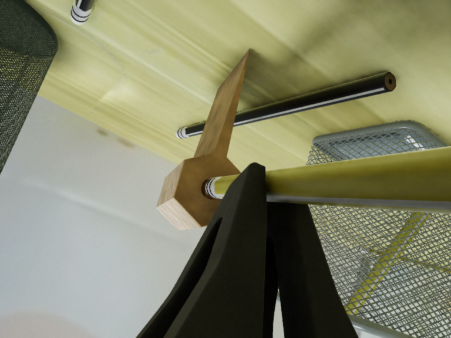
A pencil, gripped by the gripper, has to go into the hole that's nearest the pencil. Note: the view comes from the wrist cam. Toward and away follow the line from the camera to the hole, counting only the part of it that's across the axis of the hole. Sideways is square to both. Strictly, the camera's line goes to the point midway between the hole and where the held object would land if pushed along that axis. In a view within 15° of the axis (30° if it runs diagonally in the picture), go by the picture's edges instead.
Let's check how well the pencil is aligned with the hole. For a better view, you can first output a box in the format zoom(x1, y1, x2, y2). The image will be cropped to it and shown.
zoom(160, 140, 260, 240)
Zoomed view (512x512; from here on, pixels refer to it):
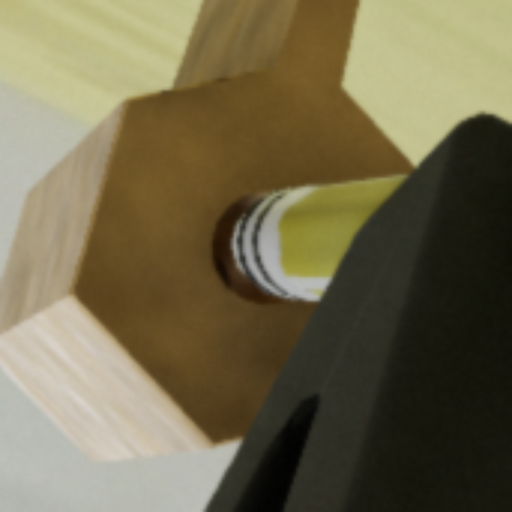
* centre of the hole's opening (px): (266,248)
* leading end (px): (273,244)
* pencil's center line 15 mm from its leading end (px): (322,242)
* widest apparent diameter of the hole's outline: 114 px
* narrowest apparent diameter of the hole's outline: 108 px
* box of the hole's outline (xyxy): [211, 191, 321, 305]
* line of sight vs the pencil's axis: 13°
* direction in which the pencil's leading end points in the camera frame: [-0.25, 0.05, 0.97]
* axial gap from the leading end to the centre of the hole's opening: 2.1 mm
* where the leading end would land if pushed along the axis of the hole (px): (266,247)

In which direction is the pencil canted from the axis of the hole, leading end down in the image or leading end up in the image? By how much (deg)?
up, 5°

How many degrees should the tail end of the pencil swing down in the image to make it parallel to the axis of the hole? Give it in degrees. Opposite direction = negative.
-5

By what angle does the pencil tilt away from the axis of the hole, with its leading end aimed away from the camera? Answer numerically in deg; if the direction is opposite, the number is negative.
4

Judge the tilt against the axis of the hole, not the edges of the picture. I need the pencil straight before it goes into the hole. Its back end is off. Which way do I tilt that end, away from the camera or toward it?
Away from the camera.
